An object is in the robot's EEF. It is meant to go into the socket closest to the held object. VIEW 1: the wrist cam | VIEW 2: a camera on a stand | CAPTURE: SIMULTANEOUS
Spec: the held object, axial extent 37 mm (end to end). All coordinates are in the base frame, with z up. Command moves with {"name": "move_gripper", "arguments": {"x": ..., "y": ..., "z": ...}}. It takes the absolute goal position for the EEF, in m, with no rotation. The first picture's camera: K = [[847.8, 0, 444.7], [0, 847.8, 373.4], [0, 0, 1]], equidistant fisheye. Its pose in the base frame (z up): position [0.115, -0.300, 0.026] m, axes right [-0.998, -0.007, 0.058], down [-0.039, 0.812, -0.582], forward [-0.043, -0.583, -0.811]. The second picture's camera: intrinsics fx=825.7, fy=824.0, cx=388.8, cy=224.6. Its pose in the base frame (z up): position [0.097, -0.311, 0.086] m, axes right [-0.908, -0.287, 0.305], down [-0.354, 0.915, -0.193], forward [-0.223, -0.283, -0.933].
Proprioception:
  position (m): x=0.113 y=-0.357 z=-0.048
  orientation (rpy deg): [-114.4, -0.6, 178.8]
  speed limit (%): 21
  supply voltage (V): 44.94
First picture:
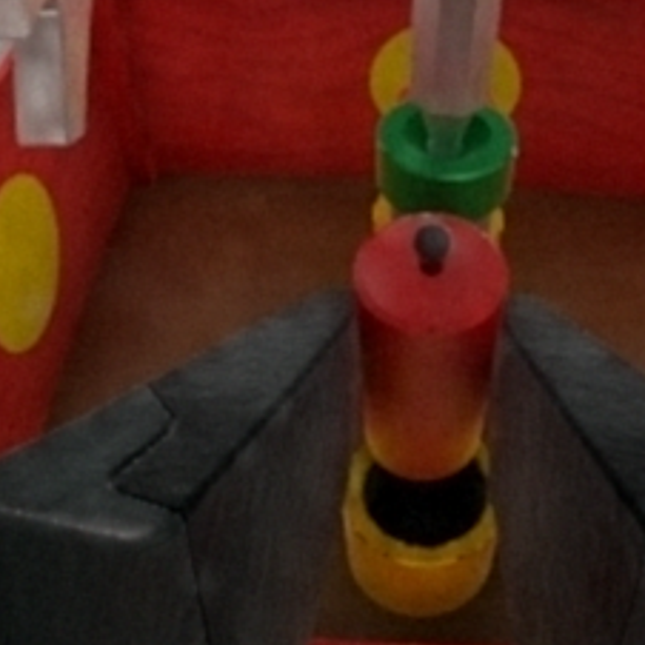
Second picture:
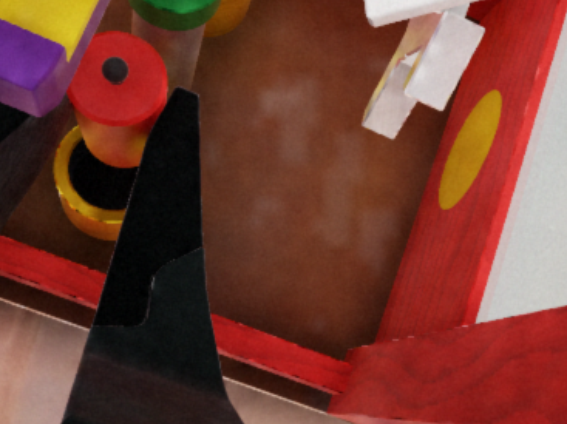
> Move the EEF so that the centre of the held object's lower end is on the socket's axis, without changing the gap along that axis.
{"name": "move_gripper", "arguments": {"x": 0.113, "y": -0.350, "z": -0.048}}
